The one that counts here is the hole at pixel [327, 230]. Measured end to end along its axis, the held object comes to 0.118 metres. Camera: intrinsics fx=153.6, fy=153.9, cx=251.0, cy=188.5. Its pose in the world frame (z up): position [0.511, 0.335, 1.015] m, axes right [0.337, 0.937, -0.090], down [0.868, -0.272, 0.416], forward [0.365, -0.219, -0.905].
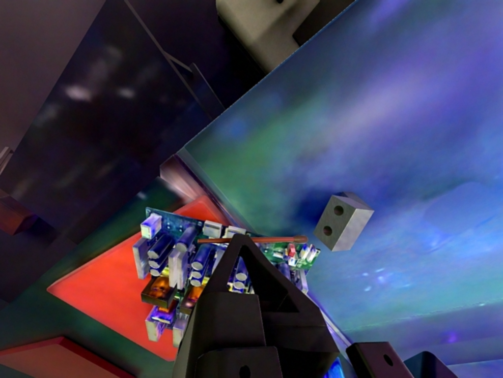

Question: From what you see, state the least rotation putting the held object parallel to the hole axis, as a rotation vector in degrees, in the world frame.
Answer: [0, 0, 0]
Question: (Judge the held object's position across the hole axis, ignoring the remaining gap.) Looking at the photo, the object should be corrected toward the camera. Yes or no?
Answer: Yes
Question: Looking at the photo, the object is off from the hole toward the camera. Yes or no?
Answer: No
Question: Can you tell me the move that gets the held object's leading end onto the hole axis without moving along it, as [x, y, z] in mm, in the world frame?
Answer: [-8.3, 4.7, -3.4]
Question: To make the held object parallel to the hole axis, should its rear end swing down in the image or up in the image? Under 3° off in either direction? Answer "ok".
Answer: ok
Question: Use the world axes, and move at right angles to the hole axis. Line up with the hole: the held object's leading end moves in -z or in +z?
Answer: -z
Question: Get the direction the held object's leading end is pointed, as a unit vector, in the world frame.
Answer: [0.58, 0.70, -0.43]
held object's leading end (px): (306, 239)
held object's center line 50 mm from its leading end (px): (269, 239)
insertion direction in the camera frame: [0.89, 0.12, 0.45]
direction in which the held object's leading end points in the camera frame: [0.89, 0.13, 0.44]
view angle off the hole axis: 36.9°
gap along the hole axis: 3.2 cm
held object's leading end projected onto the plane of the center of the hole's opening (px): (325, 238)
